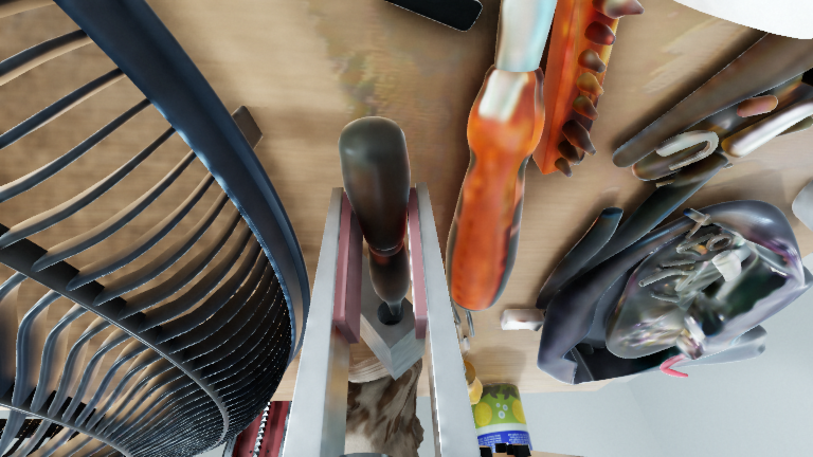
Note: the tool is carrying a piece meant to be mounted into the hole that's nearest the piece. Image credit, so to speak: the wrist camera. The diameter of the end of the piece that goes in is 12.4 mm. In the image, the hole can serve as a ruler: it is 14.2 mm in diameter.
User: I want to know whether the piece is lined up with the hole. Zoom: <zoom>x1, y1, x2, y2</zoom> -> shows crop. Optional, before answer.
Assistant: <zoom>340, 240, 450, 350</zoom>
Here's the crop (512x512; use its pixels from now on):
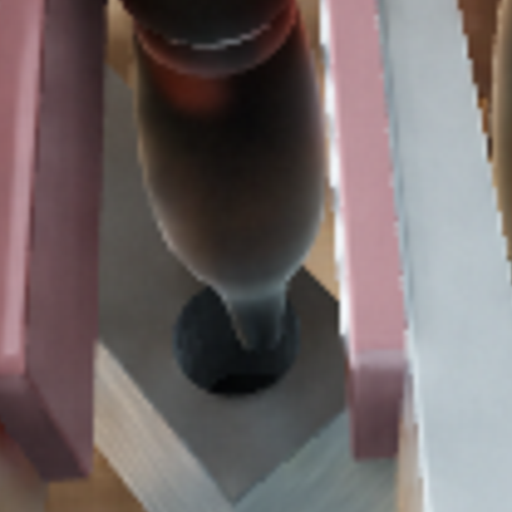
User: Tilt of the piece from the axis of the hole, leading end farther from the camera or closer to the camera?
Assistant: Farther
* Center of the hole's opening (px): (237, 335)
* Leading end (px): (260, 336)
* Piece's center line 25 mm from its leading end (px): (244, 220)
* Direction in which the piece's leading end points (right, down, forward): [0.03, 0.66, 0.75]
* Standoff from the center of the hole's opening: 0.01 cm
